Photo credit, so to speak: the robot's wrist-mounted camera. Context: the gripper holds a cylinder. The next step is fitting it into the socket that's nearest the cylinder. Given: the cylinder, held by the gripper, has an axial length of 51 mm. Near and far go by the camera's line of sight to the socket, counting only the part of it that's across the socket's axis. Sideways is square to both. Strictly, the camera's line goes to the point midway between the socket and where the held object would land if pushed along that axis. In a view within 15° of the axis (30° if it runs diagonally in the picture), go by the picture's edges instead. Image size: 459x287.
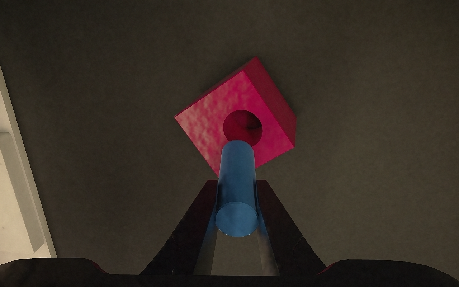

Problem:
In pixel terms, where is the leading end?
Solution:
(237, 154)
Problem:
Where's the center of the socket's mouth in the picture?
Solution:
(242, 129)
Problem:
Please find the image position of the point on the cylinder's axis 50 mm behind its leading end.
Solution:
(236, 219)
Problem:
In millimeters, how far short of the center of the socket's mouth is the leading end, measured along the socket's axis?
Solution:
11.2 mm
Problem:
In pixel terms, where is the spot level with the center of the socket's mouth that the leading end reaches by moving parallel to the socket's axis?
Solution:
(241, 145)
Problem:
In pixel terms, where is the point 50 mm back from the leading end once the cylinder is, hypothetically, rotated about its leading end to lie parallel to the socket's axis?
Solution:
(213, 208)
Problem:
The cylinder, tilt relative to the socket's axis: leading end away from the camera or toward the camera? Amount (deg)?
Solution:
Toward, 1 deg
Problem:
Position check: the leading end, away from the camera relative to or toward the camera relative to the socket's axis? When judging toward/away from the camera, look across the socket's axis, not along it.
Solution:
Away
